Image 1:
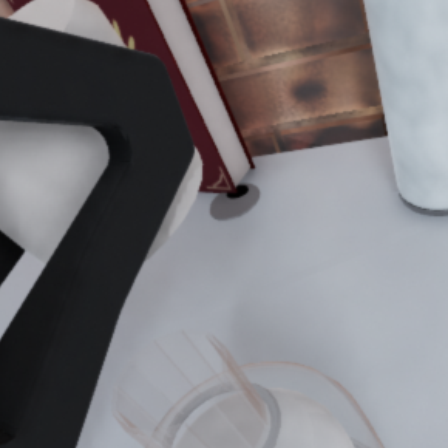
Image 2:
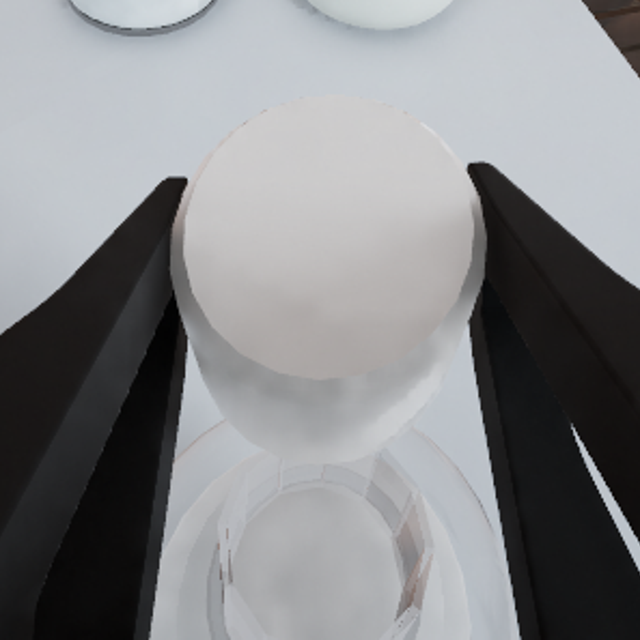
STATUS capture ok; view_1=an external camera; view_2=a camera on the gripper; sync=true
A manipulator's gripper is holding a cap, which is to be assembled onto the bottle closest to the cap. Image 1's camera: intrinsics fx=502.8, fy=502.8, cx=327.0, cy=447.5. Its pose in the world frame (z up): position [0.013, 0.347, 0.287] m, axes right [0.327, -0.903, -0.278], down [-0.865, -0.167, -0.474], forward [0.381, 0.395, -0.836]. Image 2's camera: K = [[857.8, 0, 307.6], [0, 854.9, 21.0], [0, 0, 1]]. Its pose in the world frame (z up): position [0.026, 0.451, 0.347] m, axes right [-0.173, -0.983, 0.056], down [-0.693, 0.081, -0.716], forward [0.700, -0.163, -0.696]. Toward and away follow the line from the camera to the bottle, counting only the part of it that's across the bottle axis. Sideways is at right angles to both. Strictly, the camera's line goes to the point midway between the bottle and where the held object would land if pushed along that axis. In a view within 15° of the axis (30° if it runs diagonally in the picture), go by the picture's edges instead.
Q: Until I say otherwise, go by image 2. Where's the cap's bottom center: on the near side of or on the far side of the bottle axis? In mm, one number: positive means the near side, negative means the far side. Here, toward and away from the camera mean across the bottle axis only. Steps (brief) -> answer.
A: Image 2: bottom at (326, 314), bottle at (326, 535)
Image 1: bottom at (127, 212), bottle at (168, 379)
Let g be the gap along the axis, d the offset away from image 2's camera, and s the offset to the right in image 2
s ≈ -5.7 mm
In image 2 it looks 25.4 mm out along the axis: 0.27 g + 0.96 d + 0.07 s = 25.4
In image 1 it looks 30.2 mm out along the axis: 0.76 g + 0.09 d - 0.64 s = 30.2
Solving: g = 32.8 mm, d = 17.6 mm
=> -17.6
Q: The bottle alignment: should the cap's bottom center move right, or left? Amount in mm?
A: right, 5.7 mm
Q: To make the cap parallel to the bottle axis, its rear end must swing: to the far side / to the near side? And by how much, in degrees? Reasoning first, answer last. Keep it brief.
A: Bottom at (326, 314)
20 mm back along its center line: (327, 257)
If it were straight, that would be at (338, 235)
The difference has a component of 22.4 px to the near side
At about 7.28 px/mm, that's 22.4 / 7.28 = 3.1 mm
Its rear end leans asin(3.1 / 20) = 9° that way, so its bottom points to the far side
=> far side, 9°
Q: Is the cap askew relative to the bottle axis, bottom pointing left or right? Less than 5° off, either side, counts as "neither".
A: neither
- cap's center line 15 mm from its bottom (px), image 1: (65, 148)
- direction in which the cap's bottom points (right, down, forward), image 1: [0.40, 0.37, 0.84]
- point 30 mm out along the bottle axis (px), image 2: (343, 464)
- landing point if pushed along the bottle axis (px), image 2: (312, 409)
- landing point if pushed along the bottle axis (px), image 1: (204, 321)
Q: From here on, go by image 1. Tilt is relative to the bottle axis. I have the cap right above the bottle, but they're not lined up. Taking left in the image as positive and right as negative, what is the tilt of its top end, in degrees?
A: 9°
